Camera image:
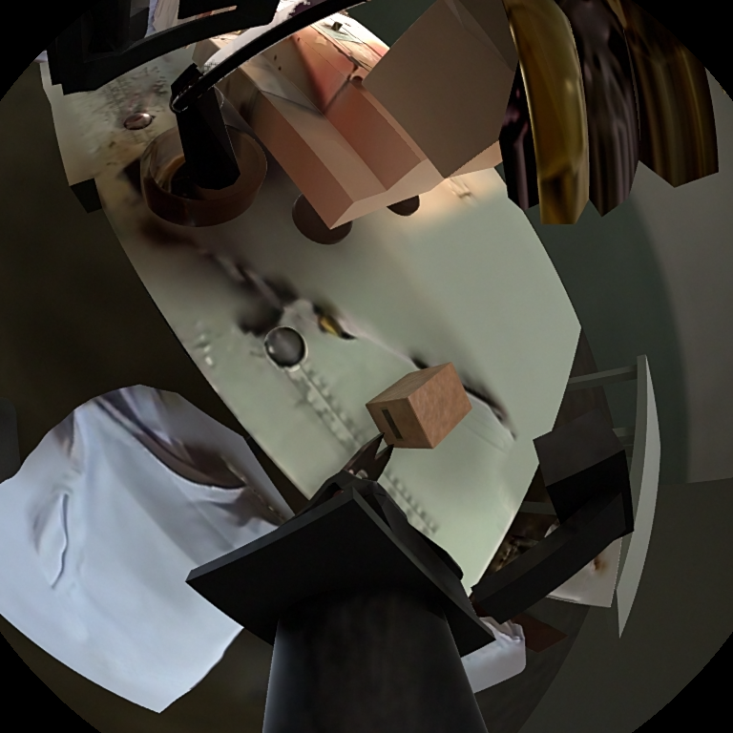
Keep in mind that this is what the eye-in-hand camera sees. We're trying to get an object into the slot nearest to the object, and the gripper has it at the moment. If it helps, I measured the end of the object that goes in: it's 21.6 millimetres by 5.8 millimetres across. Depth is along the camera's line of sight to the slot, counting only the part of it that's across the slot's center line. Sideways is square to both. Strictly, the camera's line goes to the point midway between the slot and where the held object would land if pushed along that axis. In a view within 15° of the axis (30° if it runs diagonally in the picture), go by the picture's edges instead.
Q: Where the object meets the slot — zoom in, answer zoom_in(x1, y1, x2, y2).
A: zoom_in(340, 380, 440, 480)
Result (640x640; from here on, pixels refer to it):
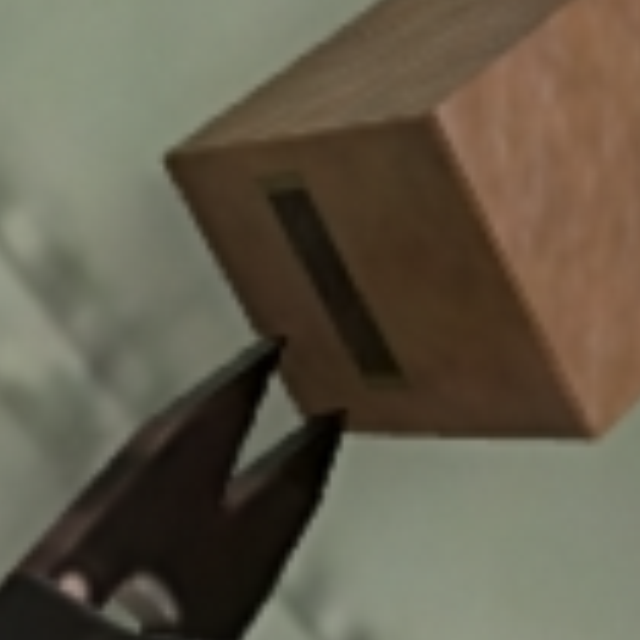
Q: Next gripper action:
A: Tilt the object's back end 12° toward the top of the picture and 3° to the far side, pivoting on its leading end. Roll it 3° clockwise, as seen from its back end. Shift the object 5.3 mm toward the top of the picture and 11.8 mm to the near side. Then slide it straight in.
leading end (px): (304, 374)
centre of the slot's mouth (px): (334, 284)
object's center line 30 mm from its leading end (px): (150, 579)
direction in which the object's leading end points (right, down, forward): [0.54, -0.55, 0.64]
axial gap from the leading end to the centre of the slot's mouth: 2.8 mm
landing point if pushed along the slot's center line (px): (321, 360)
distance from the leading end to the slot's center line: 12.9 mm
